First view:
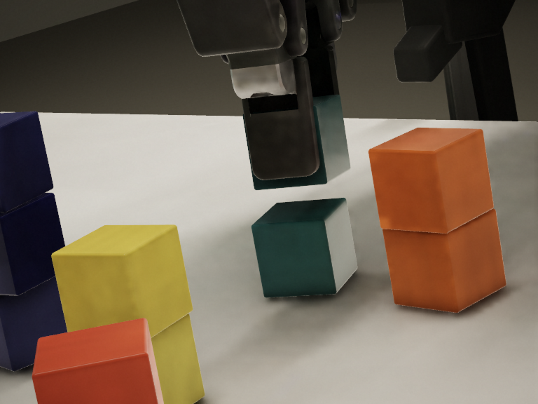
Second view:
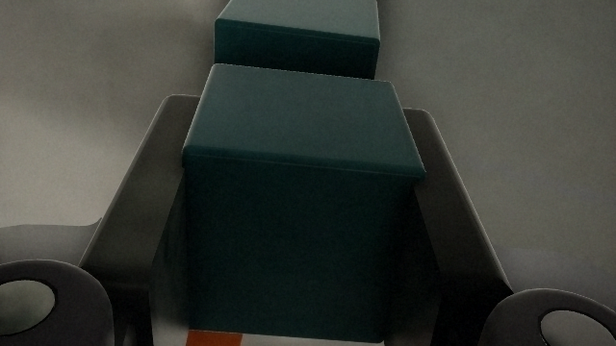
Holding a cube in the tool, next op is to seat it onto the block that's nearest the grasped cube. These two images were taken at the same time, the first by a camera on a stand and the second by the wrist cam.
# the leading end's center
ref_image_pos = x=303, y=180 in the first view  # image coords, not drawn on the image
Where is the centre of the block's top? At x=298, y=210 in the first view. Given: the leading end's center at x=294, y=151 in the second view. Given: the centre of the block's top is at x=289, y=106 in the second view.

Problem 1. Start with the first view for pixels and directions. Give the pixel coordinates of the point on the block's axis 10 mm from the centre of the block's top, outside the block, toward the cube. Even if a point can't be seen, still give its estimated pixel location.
x=293, y=181
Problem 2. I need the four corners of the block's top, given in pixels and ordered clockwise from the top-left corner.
x=249, y=225, x=275, y=202, x=347, y=196, x=323, y=220
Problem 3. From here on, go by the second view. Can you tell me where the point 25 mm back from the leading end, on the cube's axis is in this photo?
x=293, y=255
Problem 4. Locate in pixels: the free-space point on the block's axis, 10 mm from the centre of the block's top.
x=282, y=134
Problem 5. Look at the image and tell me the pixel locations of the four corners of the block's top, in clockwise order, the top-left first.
x=212, y=18, x=382, y=39, x=357, y=183, x=209, y=164
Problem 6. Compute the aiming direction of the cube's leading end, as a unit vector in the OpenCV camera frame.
[-0.02, -0.51, 0.86]
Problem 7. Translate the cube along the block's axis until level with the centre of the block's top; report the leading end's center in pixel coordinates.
x=300, y=122
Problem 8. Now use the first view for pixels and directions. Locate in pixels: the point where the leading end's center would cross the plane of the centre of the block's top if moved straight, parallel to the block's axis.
x=308, y=208
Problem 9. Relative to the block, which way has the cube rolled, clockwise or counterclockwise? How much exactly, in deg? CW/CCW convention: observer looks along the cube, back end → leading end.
Clockwise, 1 degree
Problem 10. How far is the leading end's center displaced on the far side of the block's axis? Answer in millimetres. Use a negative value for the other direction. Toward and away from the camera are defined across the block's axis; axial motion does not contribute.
0.9
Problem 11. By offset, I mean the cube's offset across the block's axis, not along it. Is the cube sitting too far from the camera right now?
Yes
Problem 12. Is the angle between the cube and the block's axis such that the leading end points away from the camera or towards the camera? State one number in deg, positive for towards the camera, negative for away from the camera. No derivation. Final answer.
5
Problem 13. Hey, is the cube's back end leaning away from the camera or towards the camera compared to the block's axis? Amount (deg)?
Away, 5 degrees
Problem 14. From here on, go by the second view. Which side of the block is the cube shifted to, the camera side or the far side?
The far side, 2.4 mm.
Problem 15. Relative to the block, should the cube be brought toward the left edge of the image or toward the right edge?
It should be brought toward the left edge.
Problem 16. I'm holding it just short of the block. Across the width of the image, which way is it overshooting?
To the right.
